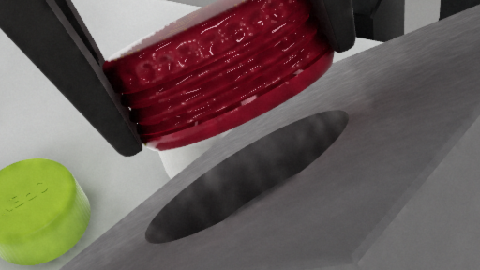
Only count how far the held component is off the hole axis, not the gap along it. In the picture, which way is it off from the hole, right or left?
right
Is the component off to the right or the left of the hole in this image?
The right
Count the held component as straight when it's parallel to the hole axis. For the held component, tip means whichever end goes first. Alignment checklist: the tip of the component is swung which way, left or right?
left
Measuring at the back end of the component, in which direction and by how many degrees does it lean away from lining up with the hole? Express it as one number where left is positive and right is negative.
-5.1°
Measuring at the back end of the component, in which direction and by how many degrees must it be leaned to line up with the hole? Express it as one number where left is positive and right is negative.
+5.1°
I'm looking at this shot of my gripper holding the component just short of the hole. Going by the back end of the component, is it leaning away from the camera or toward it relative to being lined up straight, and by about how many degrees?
Toward the camera, 2.8°
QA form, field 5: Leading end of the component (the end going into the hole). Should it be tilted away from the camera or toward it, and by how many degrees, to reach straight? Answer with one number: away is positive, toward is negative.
-2.8°
